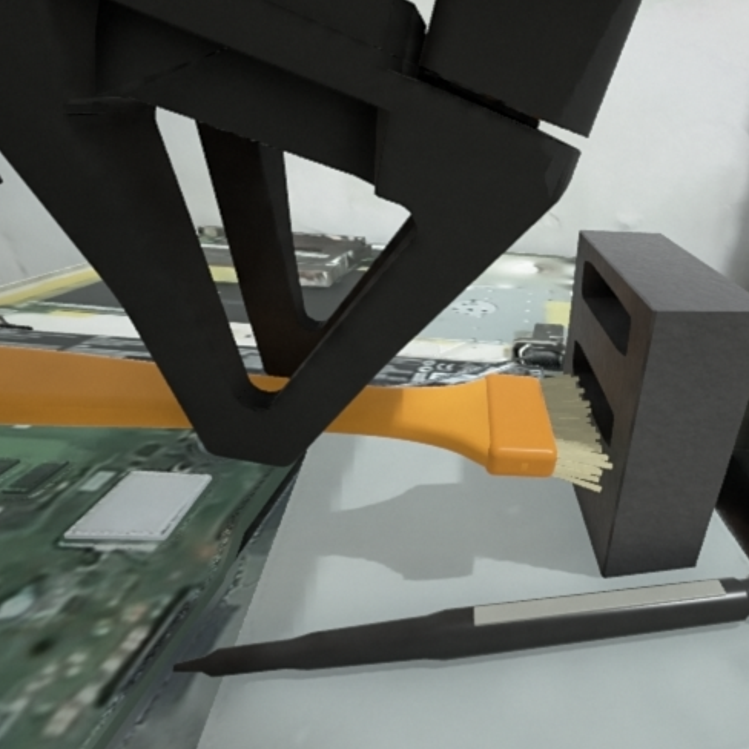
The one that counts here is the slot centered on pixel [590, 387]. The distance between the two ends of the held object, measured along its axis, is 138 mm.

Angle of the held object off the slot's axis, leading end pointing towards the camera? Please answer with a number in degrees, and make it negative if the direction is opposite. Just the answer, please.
-3
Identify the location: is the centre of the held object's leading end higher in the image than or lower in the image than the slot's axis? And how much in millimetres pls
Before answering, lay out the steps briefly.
Leading end at x=590, y=425, slot at x=590, y=387
Gap along the axis ≈ 3.5 mm
Pushed straight in, it lands at x=604, y=425
Its miss has a component of 38.1 px down in the image
Scale that way ≈ 3.91 px/mm
Offset = 38.1 / 3.91 = 9.7 mm
Answer: 9.7 mm lower
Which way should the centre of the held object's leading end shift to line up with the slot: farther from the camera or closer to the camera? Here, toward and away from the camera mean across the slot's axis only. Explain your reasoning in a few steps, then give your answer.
Leading end at x=590, y=425, slot at x=590, y=387
Gap along the axis ≈ 3.5 mm
Pushed straight in, it lands at x=604, y=425
Its miss has a component of 12.0 px closer to the camera
Scale that way ≈ 1.14 px/mm
Offset = 12.0 / 1.14 = 10.5 mm
Answer: Farther
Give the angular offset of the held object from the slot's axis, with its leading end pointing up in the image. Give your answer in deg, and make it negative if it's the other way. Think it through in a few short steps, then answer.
Leading end at x=590, y=425
50 mm back along its center line: x=375, y=409
If it were straight, that would be at x=375, y=436
The difference has a component of 27.5 px up in the image
At about 4.59 px/mm, that's 27.5 / 4.59 = 6.0 mm
Its rear end leans asin(6.0 / 50) = 7° that way, so its leading end points down in the image
Answer: -7
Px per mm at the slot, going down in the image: 3.7
